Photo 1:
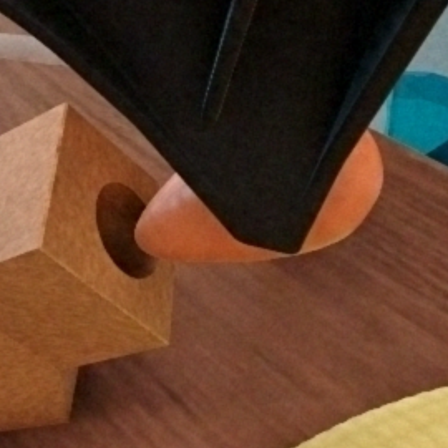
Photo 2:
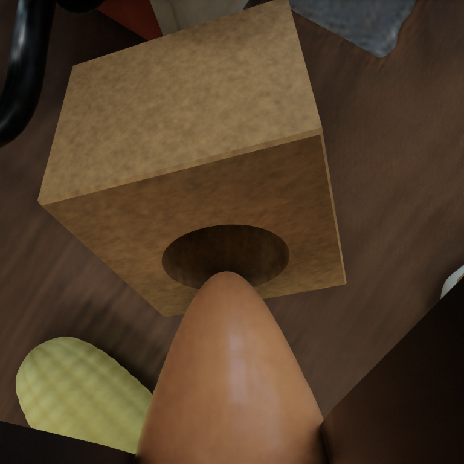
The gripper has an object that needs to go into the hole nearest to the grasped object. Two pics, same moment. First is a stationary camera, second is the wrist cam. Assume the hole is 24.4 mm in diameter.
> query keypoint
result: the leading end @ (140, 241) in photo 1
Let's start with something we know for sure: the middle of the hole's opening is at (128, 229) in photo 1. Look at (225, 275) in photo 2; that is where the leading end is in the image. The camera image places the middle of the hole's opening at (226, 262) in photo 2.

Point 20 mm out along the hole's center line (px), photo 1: (199, 204)
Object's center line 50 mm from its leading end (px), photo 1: (332, 160)
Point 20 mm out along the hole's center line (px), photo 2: (233, 367)
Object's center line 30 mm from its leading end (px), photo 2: (234, 441)
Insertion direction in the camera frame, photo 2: [-0.06, -0.82, 0.57]
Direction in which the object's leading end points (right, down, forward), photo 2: [-0.05, -0.78, 0.63]
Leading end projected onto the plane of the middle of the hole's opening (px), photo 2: (225, 272)
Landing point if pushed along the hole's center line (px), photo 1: (137, 242)
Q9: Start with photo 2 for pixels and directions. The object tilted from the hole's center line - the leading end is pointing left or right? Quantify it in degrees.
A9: Right, 0.2°
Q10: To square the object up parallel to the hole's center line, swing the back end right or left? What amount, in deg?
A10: Right, 0.2°
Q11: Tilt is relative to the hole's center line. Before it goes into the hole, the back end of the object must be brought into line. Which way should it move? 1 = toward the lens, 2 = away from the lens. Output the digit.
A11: 2
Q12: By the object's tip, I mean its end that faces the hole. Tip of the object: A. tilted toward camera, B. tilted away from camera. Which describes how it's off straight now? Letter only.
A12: B
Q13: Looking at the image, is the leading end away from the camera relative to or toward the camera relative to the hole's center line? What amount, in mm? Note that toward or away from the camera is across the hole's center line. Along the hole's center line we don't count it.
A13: Away, 3.9 mm
